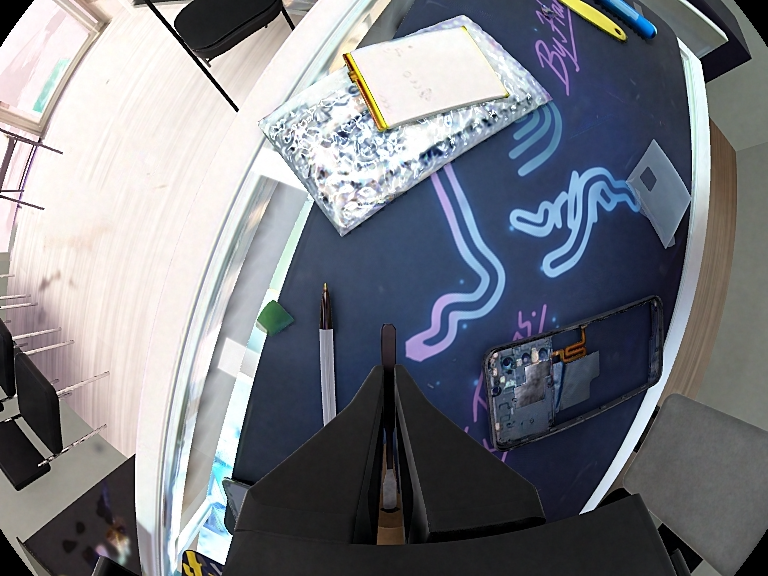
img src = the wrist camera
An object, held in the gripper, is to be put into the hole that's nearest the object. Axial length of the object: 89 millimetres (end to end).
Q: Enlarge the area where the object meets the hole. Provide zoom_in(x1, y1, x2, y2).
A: zoom_in(340, 450, 440, 550)
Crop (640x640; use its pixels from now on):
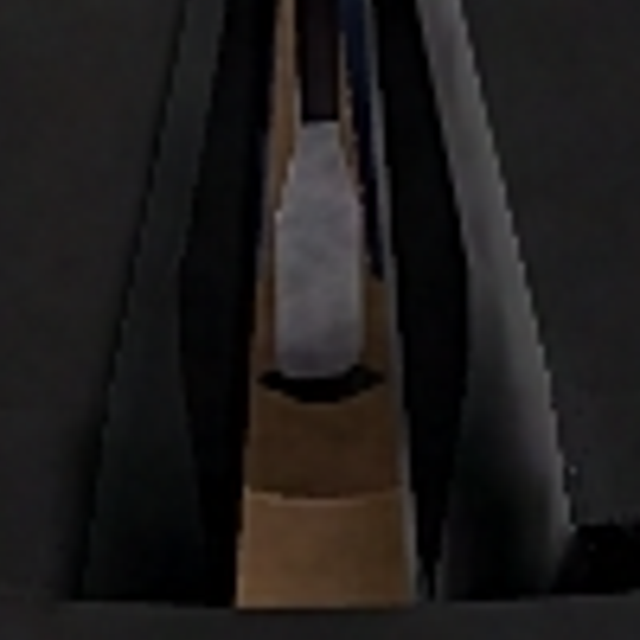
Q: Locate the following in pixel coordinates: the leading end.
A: [319, 376]
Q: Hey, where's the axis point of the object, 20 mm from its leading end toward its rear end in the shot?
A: [318, 176]
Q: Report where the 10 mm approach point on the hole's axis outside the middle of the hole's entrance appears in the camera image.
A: [321, 283]
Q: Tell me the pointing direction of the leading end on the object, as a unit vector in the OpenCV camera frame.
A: [0.01, 1.00, 0.06]
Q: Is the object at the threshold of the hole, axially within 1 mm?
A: yes
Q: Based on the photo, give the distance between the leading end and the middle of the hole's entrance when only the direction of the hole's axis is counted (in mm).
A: 0.1
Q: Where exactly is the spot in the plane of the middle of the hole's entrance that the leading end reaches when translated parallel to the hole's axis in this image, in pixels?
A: [319, 377]
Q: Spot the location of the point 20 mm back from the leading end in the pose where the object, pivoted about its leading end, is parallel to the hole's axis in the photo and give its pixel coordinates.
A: [320, 174]
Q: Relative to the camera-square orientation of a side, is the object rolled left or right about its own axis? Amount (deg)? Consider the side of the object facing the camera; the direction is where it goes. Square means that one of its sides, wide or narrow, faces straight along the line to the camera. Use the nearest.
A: Unclear from this view: somewhere between 1 degree right and 29 degrees right. A closer look or another angle would help.
